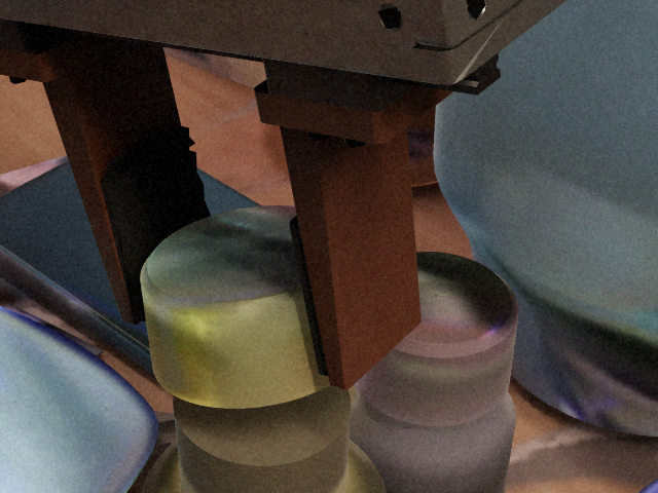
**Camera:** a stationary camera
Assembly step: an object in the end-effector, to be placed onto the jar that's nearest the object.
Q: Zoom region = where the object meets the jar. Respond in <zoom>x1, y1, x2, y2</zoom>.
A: <zoom>90, 93, 490, 493</zoom>
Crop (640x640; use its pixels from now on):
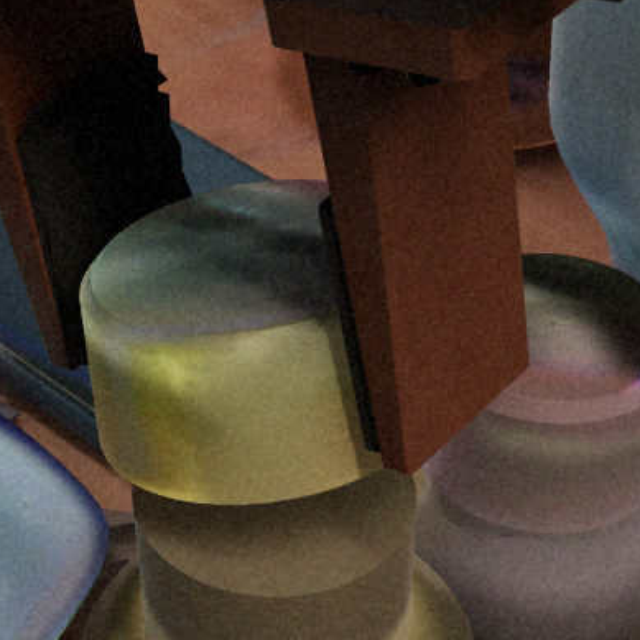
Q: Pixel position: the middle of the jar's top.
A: (275, 491)
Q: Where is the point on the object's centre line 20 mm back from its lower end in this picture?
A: (254, 271)
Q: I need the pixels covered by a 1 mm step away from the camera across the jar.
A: 5.2
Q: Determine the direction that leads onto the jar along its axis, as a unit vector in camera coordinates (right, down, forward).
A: [-0.02, 0.79, 0.61]
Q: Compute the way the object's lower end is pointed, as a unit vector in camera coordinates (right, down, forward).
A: [0.11, 0.89, 0.44]
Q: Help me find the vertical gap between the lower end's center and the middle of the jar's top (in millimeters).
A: 7.8 mm
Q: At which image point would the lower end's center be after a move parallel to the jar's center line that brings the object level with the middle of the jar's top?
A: (274, 447)
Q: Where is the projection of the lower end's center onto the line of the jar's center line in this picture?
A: (274, 447)
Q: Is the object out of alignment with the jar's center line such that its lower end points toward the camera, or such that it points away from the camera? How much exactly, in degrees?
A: toward, 11.6 deg
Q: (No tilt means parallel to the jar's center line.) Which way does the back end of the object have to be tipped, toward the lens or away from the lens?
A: Toward the lens
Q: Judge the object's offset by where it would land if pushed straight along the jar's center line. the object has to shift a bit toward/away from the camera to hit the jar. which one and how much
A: toward, 8.5 mm
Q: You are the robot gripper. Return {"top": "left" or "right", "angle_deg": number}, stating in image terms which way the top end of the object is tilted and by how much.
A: {"top": "left", "angle_deg": 6.6}
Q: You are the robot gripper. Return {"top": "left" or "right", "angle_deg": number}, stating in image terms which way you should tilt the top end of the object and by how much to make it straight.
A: {"top": "right", "angle_deg": 6.6}
